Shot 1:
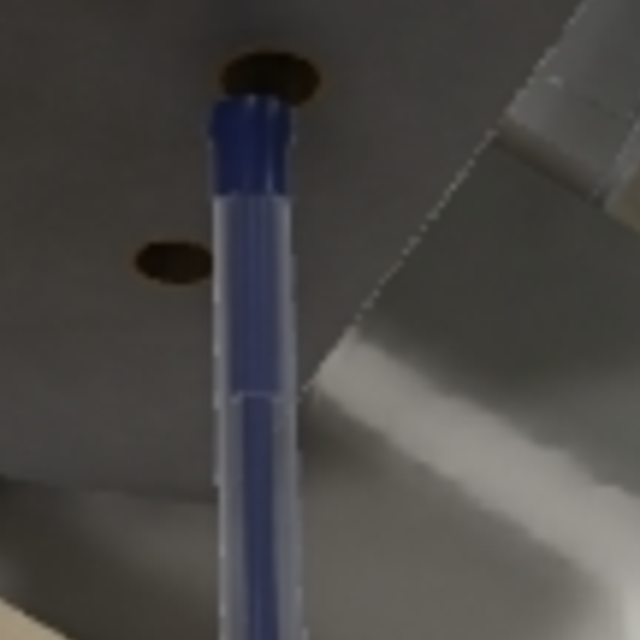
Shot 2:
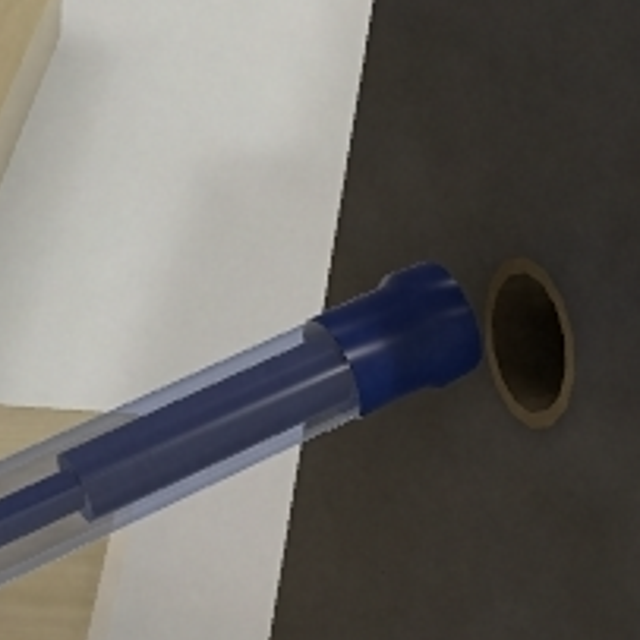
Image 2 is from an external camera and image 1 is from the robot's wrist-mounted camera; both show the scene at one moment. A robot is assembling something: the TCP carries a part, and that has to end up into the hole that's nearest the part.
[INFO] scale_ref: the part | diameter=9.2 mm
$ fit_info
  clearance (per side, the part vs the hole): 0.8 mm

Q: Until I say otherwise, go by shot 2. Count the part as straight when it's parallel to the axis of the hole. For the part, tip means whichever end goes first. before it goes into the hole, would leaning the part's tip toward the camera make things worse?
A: yes
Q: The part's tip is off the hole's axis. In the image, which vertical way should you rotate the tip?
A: Down
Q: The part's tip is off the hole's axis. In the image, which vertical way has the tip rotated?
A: Up
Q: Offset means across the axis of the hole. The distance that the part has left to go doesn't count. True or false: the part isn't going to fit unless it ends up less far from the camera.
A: True
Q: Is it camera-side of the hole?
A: No.
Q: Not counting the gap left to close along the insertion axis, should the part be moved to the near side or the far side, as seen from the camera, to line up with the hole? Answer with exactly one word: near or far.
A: near
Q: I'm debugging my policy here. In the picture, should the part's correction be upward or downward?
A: Downward
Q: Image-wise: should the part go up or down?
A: Down
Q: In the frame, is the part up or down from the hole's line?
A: It's up from the line in the frame.
